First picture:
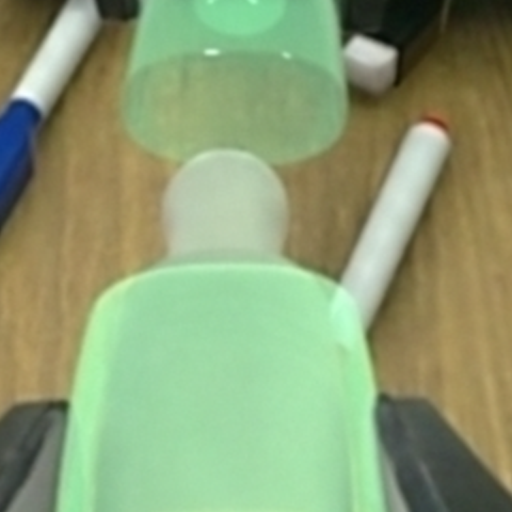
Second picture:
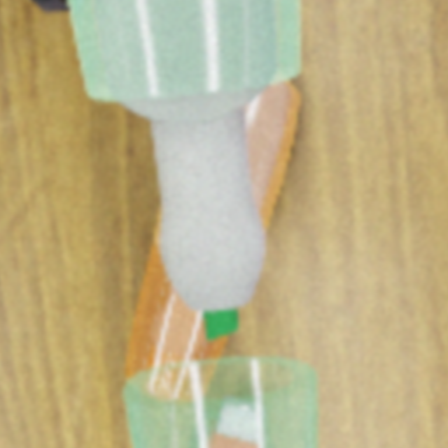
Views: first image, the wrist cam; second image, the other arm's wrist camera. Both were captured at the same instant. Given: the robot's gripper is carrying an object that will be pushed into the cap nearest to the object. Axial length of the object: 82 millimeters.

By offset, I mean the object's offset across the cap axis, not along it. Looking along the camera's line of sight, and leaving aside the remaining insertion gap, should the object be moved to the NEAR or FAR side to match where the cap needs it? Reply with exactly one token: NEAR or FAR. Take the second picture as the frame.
NEAR
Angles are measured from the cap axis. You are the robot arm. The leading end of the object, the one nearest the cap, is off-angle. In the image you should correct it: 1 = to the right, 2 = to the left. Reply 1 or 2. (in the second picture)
2
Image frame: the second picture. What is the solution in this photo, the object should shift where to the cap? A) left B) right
A
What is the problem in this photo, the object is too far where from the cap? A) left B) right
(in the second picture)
B
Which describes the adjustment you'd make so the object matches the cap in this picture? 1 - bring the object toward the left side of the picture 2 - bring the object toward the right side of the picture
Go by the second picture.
1
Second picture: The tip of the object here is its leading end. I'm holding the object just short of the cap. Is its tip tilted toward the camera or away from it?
Away from the camera.
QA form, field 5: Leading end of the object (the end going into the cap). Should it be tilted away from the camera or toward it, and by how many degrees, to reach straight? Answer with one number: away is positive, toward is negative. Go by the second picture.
-3°
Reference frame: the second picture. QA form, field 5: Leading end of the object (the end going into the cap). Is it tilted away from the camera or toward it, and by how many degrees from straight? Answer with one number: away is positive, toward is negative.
3°
